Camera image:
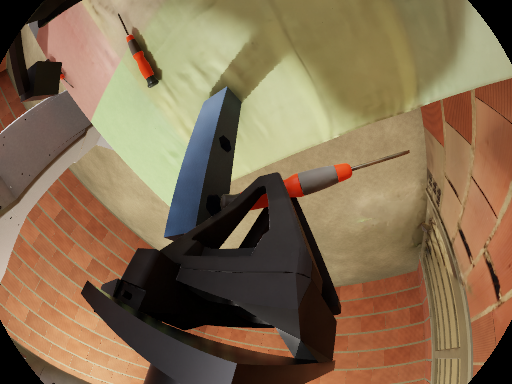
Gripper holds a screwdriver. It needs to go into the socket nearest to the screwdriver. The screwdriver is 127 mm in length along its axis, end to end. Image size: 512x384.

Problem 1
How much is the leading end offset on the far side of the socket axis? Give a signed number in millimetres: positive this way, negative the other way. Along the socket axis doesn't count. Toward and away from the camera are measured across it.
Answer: +0.1
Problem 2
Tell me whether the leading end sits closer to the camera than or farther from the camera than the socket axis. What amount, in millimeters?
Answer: Farther, 0.1 mm
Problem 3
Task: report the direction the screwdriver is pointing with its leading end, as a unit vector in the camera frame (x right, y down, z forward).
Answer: [-0.91, 0.28, 0.31]
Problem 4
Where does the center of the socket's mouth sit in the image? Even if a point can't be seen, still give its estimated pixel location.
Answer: (215, 206)
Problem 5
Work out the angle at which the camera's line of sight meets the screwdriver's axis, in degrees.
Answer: 62.3 degrees
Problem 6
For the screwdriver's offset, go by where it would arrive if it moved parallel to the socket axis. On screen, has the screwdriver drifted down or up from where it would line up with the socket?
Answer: Down
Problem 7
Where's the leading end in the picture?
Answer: (224, 206)
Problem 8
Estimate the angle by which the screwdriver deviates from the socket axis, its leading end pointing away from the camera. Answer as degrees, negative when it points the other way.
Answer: -11.8
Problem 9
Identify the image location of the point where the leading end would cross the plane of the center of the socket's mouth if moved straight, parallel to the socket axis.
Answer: (216, 209)
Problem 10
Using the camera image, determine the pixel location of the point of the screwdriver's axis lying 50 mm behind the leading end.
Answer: (296, 185)
